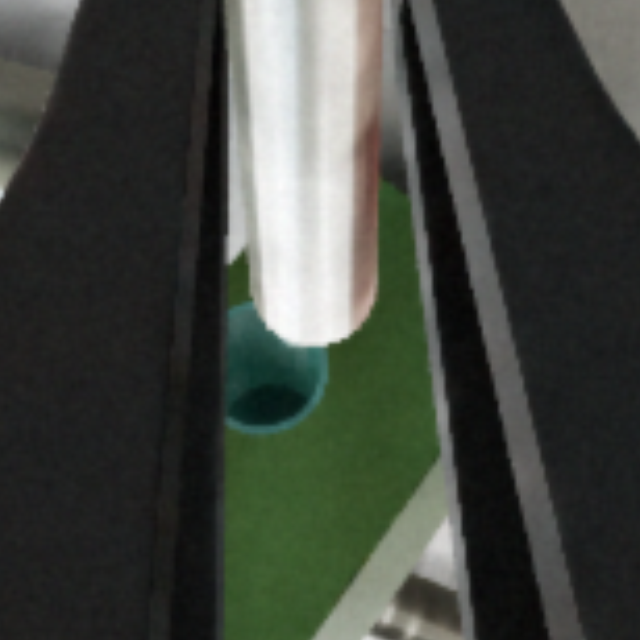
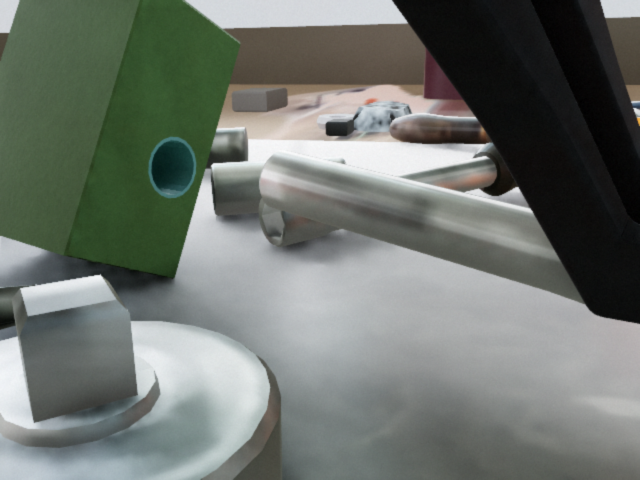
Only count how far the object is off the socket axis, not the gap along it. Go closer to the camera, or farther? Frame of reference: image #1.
Farther.

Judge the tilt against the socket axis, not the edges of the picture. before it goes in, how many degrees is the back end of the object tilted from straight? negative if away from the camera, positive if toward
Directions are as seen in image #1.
-6.3°

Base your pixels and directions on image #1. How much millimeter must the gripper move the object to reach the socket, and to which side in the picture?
6.5 mm to the left

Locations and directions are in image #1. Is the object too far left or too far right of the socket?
right

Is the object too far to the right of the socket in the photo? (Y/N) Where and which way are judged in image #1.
Y
